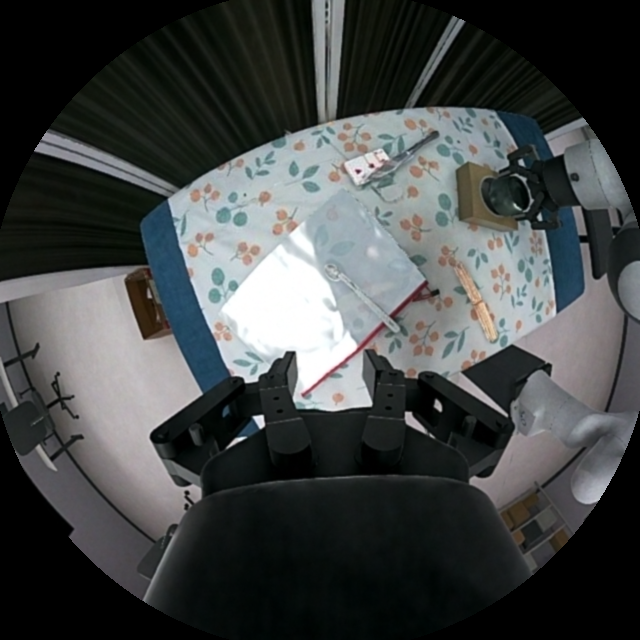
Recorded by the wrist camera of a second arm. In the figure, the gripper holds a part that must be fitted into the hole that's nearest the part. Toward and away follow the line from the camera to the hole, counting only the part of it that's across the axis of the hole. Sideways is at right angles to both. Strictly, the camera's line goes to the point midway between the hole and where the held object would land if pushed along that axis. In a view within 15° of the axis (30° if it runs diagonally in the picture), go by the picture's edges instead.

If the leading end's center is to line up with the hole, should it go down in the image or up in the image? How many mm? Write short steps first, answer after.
Leading end at (502, 197), hole at (495, 196)
Gap along the axis ≈ 11.8 mm
Pushed straight in, it lands at (498, 198)
Its miss has a component of 3.4 px down in the image
Scale that way ≈ 0.52 px/mm
Offset = 3.4 / 0.52 = 6.5 mm
Answer: Up, 6.5 mm
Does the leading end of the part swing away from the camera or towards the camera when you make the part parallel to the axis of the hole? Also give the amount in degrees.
Away, 2 deg
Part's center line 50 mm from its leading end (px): (520, 192)
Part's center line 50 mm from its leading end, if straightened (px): (519, 192)
